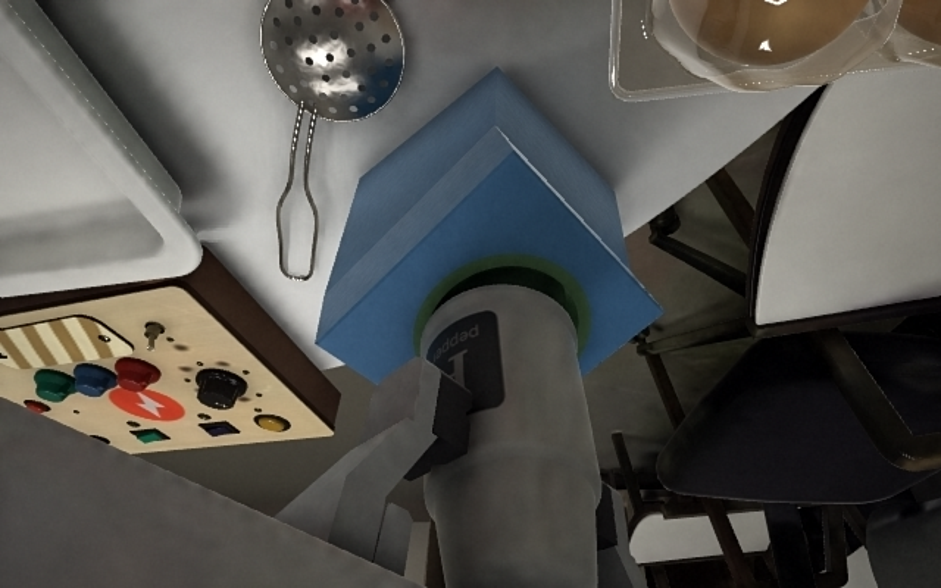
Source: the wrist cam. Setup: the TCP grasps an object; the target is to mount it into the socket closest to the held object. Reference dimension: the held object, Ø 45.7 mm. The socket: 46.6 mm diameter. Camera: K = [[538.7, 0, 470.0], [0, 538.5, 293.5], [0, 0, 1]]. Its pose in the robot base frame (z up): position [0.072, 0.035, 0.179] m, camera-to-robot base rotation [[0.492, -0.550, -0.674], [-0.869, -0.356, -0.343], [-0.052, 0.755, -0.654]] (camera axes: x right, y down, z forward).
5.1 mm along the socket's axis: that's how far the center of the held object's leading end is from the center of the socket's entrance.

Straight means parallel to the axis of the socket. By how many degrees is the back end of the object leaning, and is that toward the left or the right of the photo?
7.8°, toward the left.
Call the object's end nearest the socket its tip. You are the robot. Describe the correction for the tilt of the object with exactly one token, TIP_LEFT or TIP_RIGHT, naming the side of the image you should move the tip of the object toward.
TIP_LEFT
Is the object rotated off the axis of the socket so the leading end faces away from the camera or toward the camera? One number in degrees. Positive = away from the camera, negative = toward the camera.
-3.8
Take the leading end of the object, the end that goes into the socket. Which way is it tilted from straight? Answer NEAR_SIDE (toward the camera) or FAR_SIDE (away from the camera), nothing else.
NEAR_SIDE
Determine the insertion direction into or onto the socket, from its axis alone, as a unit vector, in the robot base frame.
[-0.37, 0.00, -0.93]
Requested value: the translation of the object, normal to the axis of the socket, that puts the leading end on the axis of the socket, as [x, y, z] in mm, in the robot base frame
[1.6, -2.0, -0.6]
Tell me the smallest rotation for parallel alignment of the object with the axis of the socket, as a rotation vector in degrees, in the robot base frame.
[3, 8, -1]
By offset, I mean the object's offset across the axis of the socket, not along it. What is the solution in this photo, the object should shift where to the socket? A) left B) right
B
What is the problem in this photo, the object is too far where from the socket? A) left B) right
A
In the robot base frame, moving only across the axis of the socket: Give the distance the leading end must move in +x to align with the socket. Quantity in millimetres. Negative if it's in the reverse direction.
1.6
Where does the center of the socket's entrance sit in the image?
[503, 335]
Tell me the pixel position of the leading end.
[498, 346]
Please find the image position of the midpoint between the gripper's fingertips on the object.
[507, 433]
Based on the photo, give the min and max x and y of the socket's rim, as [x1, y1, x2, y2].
[426, 266, 578, 394]
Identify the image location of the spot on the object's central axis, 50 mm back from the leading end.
[513, 498]
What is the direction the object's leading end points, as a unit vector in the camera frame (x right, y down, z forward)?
[-0.02, -0.59, 0.81]
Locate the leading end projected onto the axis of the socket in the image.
[506, 344]
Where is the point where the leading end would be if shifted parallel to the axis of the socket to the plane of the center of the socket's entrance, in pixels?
[495, 337]
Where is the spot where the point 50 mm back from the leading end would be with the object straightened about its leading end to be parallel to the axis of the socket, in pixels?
[540, 482]
